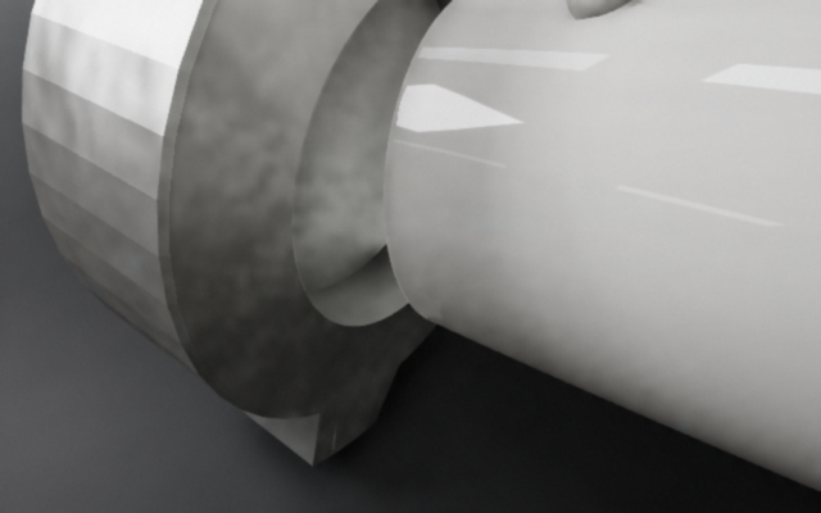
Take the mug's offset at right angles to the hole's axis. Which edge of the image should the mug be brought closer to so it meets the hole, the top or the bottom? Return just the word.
bottom

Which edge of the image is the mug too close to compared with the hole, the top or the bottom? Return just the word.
top

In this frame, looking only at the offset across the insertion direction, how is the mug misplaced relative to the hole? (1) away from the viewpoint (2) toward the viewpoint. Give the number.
1

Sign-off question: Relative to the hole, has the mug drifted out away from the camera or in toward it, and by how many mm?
Out away from the camera, 5.1 mm

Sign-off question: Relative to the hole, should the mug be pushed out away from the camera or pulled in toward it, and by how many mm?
In toward the camera, 5.1 mm

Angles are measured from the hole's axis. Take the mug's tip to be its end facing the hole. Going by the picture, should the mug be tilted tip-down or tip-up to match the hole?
tip-up

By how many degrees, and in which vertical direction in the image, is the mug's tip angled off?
10° down

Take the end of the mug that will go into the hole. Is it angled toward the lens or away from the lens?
Away from the lens

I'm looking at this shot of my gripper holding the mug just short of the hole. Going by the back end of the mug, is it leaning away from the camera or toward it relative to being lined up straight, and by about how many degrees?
Toward the camera, 4°
